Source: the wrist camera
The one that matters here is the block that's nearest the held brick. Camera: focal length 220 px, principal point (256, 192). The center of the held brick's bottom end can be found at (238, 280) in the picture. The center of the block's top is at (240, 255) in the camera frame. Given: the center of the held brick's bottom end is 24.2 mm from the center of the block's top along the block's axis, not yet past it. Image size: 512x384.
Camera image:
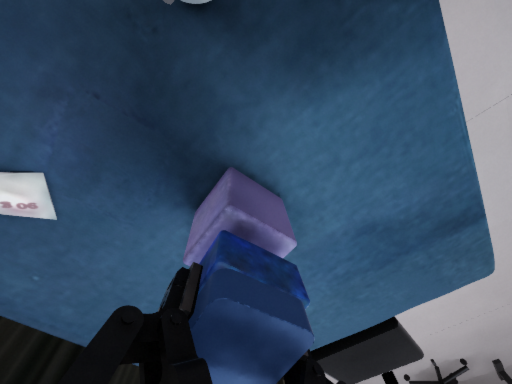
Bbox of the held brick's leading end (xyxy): [178, 227, 299, 323]
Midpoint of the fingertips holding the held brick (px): (238, 295)
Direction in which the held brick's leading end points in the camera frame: [-0.08, -0.35, 0.94]
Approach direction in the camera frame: [-0.08, -0.51, 0.86]
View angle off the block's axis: 47 degrees
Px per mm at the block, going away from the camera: 0.9
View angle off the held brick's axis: 42 degrees
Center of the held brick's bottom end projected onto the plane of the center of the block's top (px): (238, 255)
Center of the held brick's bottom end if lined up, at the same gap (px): (240, 280)
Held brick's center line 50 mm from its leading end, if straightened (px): (240, 360)
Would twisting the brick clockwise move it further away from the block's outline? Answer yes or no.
No
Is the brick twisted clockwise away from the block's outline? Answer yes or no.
No
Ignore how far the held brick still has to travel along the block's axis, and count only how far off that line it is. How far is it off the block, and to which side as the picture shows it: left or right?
1.2 mm to the left
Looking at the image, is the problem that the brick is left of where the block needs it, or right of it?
It's left of it.
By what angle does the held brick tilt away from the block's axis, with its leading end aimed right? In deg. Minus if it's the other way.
0
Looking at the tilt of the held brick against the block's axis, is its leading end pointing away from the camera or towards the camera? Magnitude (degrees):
Away, 10 degrees
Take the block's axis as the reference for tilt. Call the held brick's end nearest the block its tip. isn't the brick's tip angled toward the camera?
no
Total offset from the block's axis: 1.3 mm
